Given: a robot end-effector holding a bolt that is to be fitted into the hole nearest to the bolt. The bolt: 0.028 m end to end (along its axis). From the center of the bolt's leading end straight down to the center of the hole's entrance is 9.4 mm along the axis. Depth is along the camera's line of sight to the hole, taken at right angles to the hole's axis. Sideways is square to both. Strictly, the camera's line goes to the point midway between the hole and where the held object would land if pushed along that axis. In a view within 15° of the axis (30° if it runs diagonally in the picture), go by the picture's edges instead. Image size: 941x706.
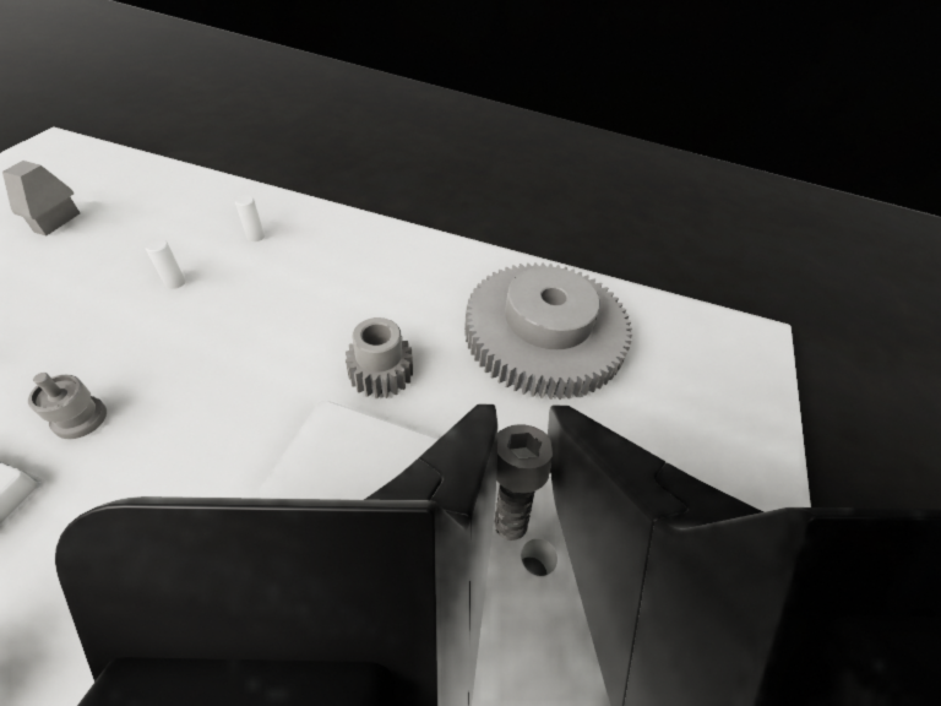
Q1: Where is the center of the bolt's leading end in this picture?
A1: (510, 525)
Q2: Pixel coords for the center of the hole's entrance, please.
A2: (539, 556)
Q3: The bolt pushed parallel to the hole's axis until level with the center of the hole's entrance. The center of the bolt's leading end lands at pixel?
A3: (506, 539)
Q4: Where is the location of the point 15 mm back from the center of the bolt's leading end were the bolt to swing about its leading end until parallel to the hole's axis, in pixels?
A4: (519, 499)
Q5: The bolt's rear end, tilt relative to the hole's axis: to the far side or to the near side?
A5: Far side
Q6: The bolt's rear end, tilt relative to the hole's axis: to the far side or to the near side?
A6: Far side
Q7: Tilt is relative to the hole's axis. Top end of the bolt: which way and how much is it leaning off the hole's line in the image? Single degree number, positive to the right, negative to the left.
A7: -6°
